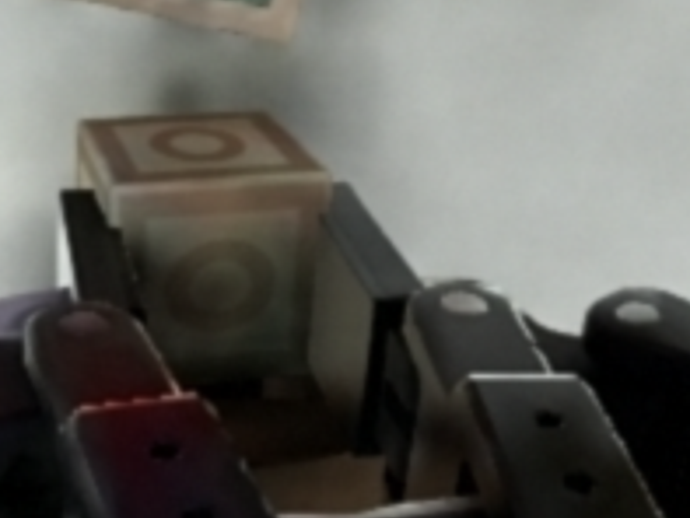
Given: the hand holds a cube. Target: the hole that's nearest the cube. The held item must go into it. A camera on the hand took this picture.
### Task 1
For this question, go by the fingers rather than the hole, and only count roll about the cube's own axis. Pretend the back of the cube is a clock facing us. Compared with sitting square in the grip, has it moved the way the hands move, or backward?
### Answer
It has moved backward, 4.3°.

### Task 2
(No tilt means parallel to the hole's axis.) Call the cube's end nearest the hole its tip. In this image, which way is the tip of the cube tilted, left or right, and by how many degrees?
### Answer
Right, 1.5 degrees

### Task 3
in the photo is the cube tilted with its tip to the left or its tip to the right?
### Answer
right

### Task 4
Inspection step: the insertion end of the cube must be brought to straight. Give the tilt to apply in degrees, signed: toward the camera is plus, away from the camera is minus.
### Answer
6.8°

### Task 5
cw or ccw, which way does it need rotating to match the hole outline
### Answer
cw

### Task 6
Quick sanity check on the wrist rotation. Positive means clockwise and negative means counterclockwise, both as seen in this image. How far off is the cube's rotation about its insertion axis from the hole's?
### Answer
-7.0°
